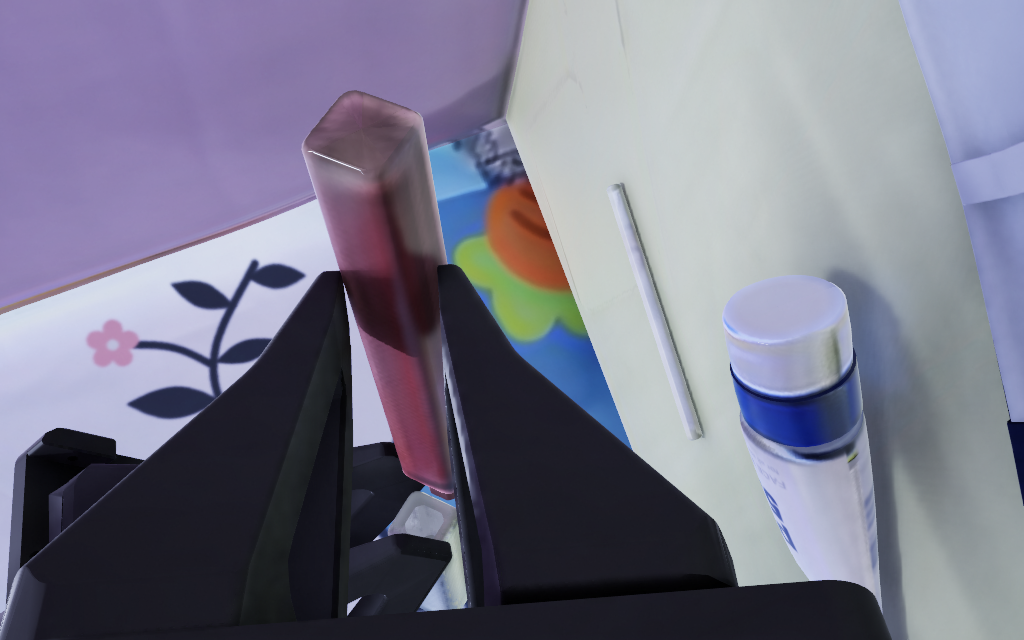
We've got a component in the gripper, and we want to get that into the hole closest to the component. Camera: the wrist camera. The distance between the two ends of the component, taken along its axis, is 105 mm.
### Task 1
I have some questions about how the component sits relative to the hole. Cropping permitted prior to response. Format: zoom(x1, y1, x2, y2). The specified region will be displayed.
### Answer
zoom(340, 400, 500, 560)
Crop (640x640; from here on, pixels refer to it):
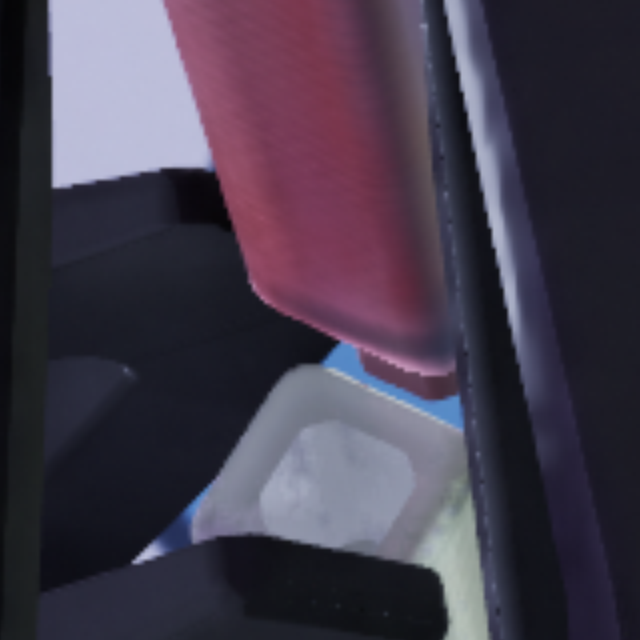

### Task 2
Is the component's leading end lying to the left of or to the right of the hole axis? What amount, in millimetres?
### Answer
6.4 mm right

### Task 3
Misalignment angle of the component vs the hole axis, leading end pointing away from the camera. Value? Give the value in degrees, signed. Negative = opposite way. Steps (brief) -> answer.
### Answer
Leading end at [427, 336]
30 mm back along its center line: [360, 64]
If it were straight, that would be at [362, 57]
The difference has a component of 6.4 px nearer to the camera
At about 19.45 px/mm, that's 6.4 / 19.45 = 0.3 mm
Its rear end leans asin(0.3 / 30) = 1° that way, so its leading end points further from the camera
Final answer: 1

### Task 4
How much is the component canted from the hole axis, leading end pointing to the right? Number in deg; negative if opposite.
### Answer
0

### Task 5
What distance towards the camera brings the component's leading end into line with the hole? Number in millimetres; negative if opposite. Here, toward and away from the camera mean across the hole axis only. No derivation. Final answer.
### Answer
5.5

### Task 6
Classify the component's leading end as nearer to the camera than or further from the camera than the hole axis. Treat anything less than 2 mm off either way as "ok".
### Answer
further
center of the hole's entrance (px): [337, 492]
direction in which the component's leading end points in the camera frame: [0.05, 0.53, 0.84]

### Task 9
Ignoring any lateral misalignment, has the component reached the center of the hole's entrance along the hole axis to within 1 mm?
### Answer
no
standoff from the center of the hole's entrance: 3.2 mm
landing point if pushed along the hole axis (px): [433, 362]
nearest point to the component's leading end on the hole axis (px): [329, 467]
